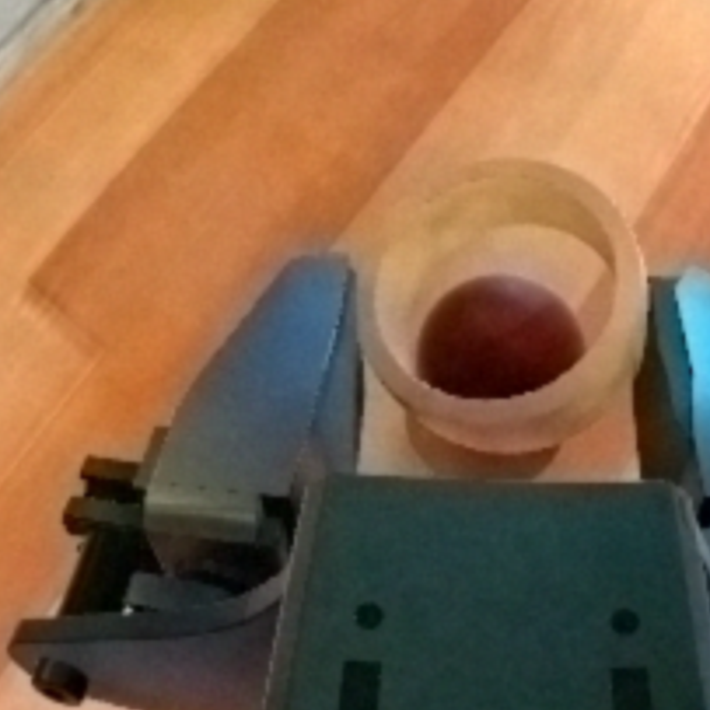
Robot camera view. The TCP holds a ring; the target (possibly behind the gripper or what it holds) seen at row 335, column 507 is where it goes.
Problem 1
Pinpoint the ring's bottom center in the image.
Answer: (514, 323)
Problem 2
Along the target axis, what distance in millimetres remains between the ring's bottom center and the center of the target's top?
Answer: 9.8 mm
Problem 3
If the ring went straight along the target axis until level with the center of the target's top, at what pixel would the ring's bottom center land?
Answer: (509, 339)
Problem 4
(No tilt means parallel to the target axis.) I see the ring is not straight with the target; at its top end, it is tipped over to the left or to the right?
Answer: It is tipped to the left.
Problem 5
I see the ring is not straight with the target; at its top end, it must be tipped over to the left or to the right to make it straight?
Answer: It must be tipped to the right.
